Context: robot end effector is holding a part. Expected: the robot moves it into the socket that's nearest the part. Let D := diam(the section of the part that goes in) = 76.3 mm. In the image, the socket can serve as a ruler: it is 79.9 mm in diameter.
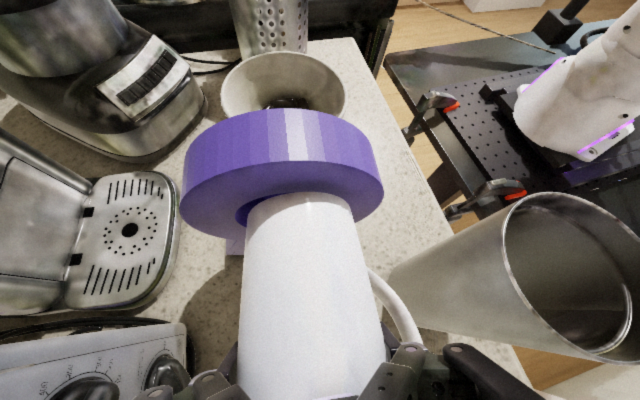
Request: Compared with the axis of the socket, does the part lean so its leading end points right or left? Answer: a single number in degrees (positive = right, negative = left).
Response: 1
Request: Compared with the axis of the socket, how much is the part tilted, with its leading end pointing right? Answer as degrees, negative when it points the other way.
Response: 1
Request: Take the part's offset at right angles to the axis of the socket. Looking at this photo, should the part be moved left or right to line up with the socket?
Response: It should be moved left.
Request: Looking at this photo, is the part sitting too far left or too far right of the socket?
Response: It's sitting too far right.
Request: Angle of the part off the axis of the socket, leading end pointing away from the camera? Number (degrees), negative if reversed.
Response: 0
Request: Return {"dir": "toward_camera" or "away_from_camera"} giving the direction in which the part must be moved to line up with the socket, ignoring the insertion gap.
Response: {"dir": "away_from_camera"}
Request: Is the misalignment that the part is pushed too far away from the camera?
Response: No
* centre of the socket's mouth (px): (288, 215)
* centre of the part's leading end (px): (299, 212)
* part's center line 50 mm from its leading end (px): (306, 284)
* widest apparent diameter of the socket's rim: 105 px
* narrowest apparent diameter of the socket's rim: 38 px
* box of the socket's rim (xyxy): [234, 192, 338, 231]
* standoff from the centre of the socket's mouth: 4.5 mm
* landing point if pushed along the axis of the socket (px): (299, 206)
